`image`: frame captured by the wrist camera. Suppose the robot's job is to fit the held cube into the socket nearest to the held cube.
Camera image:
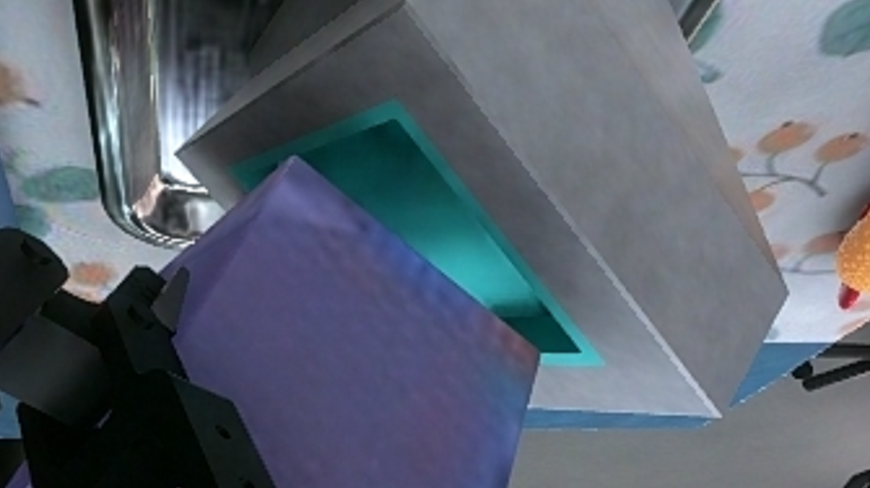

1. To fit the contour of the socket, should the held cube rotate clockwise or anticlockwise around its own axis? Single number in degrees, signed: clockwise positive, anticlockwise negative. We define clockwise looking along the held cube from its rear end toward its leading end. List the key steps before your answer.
Across its leading end, its midline runs from [205, 220] to [439, 399]
Matched to the socket, that would run from [217, 210] to [424, 404]
So it's rolled about 9° anticlockwise
=> 9

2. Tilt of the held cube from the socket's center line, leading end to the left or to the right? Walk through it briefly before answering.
Leading end at [326, 312]
30 mm back along its center line: [278, 412]
If it were straight, that would be at [247, 407]
The difference has a component of 27.5 px to the right
At about 4.59 px/mm, that's 27.5 / 4.59 = 6.0 mm
Its rear end leans asin(6.0 / 30) = 12° that way, so its leading end points to the left
=> left

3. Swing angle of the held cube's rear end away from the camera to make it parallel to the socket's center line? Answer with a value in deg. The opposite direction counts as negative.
14

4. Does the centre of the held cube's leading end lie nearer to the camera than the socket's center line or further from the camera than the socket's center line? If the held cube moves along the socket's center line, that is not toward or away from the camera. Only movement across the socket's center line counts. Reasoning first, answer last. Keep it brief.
Leading end at [326, 312], socket at [394, 255]
Gap along the axis ≈ 25.7 mm
Pushed straight in, it lands at [387, 240]
Its miss has a component of 7.5 px nearer to the camera
Scale that way ≈ 2.01 px/mm
Offset = 7.5 / 2.01 = 3.7 mm
=> nearer
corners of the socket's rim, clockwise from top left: [242, 176], [386, 105], [582, 353], [400, 358]
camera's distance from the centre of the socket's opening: 21.4 cm
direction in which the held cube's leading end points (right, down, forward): [0.38, -0.69, 0.61]
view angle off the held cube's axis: 53 deg
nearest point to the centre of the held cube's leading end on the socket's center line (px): [335, 327]
